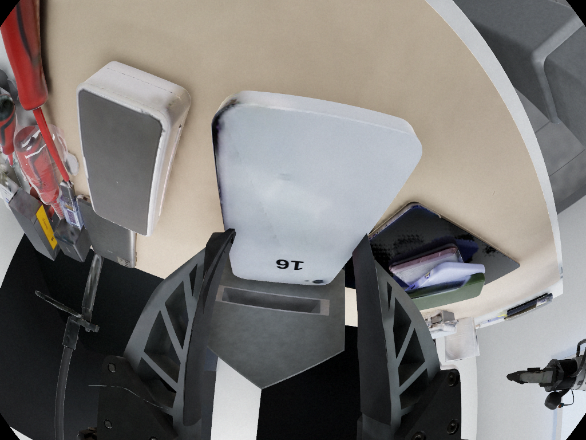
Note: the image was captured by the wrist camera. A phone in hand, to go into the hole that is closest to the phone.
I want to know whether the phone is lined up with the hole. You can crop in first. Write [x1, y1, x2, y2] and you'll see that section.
[80, 50, 430, 400]
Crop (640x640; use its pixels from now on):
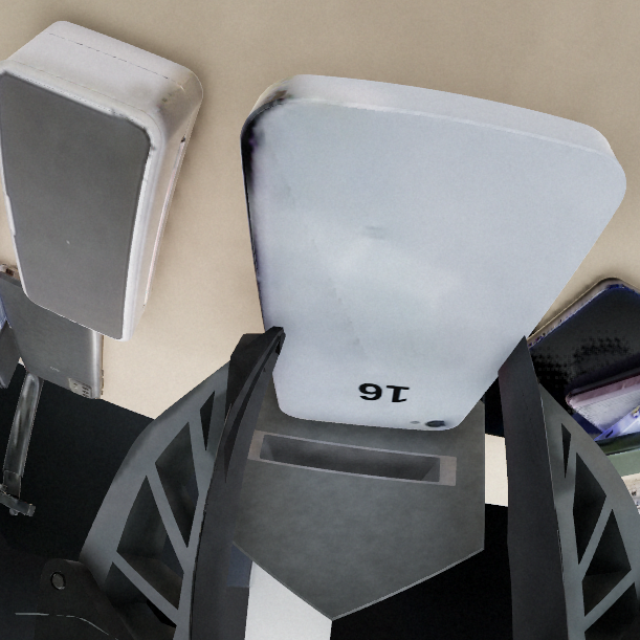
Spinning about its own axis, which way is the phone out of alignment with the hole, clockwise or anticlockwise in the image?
It's out anticlockwise.
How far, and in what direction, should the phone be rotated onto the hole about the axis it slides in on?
3 degrees clockwise
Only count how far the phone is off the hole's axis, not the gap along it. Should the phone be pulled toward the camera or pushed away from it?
pulled
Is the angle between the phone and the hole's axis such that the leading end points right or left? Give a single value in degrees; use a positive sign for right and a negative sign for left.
-1
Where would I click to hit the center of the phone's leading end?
(368, 415)
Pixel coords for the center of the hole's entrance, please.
(350, 460)
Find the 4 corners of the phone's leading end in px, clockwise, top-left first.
(294, 396), (441, 410), (442, 431), (291, 418)
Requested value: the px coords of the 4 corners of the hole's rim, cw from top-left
(264, 433), (440, 457), (439, 482), (259, 458)
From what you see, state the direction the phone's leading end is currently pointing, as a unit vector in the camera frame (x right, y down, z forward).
[-0.14, 0.56, 0.81]
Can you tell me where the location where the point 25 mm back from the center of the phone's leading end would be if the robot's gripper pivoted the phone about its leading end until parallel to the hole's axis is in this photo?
(376, 383)
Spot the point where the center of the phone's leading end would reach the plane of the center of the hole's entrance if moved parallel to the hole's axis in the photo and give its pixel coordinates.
(367, 417)
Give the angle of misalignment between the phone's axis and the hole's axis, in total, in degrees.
1
